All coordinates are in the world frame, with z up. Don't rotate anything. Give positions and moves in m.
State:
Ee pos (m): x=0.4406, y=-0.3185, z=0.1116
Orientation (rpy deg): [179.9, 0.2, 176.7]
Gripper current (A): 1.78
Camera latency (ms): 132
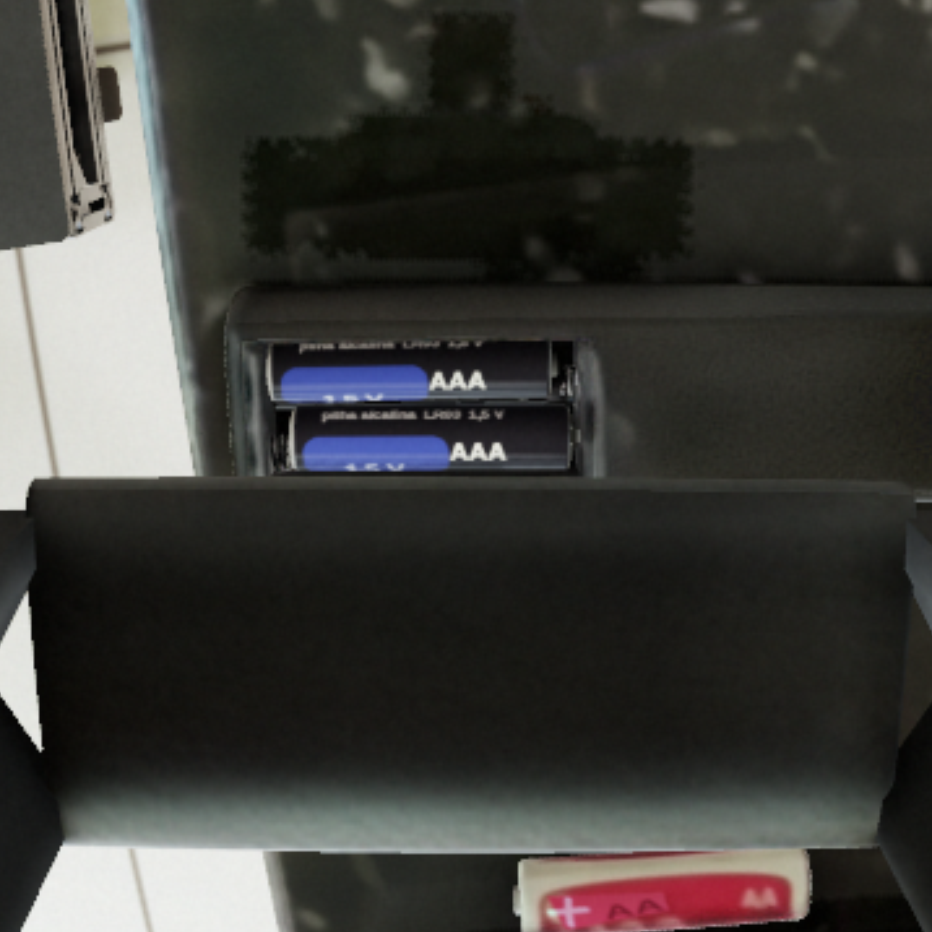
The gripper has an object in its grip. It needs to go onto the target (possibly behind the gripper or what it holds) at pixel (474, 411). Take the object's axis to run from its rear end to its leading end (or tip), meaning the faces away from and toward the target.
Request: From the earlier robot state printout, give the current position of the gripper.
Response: x=0.4406, y=-0.3185, z=0.1116
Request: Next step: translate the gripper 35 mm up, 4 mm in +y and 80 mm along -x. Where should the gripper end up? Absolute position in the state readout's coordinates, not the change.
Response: x=0.3606, y=-0.3145, z=0.1466
